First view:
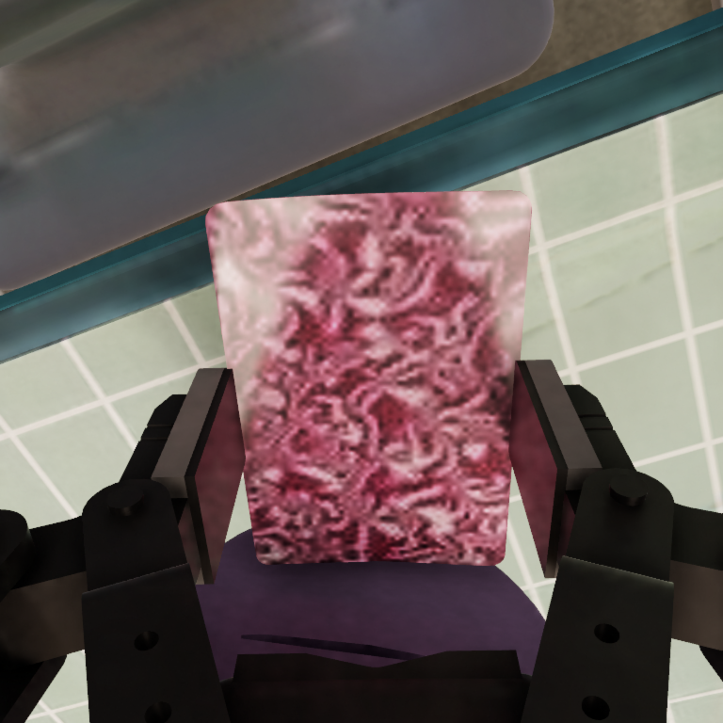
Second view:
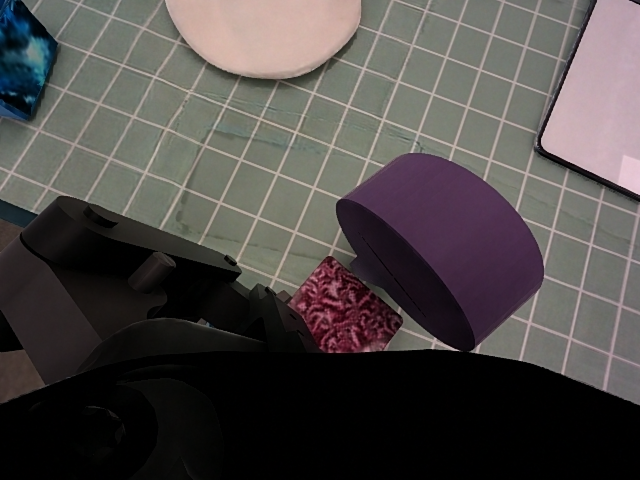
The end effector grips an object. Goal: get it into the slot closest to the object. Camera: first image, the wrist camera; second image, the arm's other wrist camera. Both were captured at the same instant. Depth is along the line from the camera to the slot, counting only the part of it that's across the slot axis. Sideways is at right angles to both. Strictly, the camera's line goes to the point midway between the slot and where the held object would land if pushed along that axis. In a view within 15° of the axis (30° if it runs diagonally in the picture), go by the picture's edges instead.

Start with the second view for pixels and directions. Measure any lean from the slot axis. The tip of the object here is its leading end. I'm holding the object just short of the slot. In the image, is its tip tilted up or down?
Up
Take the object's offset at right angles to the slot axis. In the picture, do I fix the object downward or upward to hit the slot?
Fix it downward in the picture.
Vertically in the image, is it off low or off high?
High
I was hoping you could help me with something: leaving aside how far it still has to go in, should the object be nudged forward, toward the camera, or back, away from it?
forward
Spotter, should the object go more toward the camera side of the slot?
Yes
